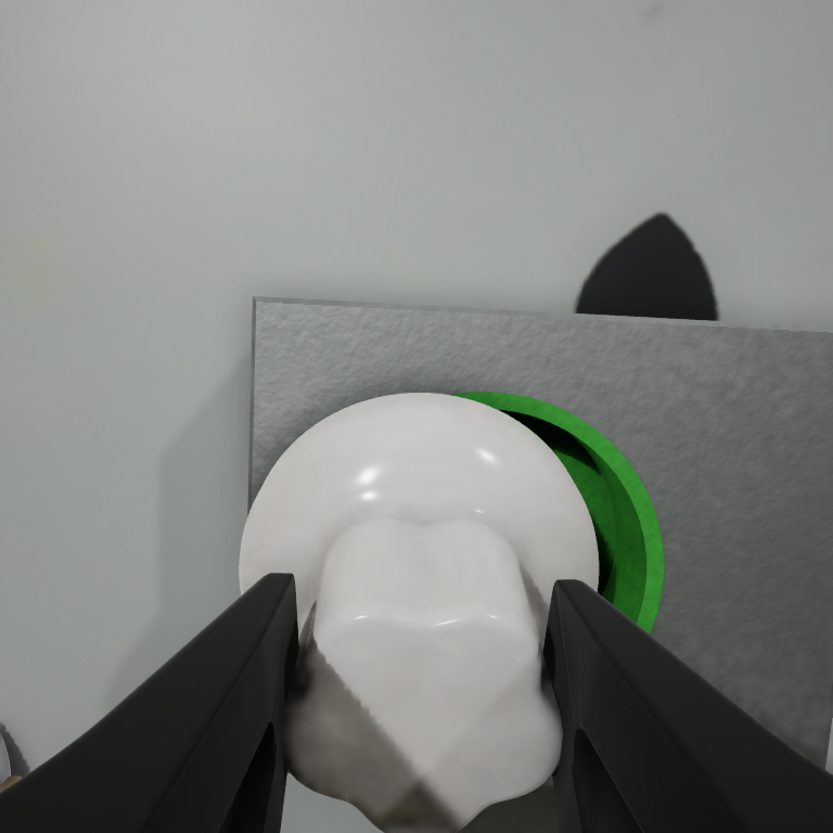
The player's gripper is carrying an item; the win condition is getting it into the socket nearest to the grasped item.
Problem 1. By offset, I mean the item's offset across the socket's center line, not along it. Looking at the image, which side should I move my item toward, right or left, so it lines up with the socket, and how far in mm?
Right, 9 mm
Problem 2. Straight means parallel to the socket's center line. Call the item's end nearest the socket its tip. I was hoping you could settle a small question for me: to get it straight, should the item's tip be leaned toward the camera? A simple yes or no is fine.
No
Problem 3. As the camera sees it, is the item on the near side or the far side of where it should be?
the near side
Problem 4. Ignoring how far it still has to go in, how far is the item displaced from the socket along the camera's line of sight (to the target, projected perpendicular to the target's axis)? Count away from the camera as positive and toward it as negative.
-6 mm
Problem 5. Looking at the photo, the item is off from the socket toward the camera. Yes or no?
Yes
